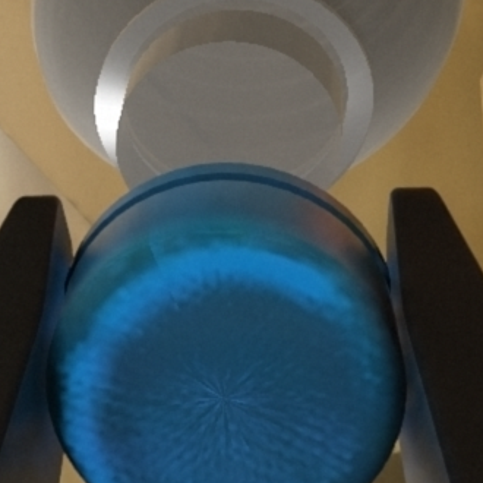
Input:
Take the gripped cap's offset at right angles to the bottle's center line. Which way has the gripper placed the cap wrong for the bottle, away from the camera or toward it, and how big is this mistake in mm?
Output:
Away from the camera, 2 mm.
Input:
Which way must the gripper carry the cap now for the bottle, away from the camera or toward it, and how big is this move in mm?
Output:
Toward the camera, 2 mm.
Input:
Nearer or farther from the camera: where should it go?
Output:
nearer
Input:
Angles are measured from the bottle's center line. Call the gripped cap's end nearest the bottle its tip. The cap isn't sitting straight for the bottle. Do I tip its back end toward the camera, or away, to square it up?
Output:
Away
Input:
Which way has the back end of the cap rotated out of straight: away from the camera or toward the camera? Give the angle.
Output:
Toward the camera, 9°
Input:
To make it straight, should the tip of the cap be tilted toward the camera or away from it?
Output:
The tip should be tilted 9° toward the camera.
